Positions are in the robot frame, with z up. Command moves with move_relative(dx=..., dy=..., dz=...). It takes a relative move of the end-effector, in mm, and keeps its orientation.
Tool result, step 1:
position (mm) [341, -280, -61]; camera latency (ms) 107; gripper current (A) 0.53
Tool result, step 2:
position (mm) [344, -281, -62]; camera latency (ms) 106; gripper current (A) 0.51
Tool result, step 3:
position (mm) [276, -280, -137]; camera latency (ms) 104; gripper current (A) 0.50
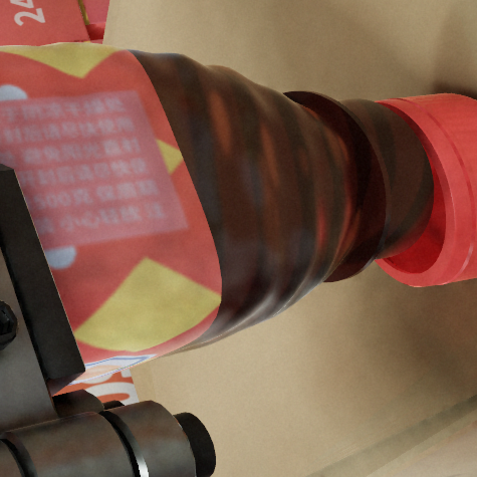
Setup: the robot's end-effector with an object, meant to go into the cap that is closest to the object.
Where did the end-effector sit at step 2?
[344, -281, -62]

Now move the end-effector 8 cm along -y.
move_relative(dx=0, dy=-80, dz=0)

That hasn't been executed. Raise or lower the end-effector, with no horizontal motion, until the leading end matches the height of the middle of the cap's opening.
move_relative(dx=0, dy=0, dz=-7)

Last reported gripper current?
0.50 A
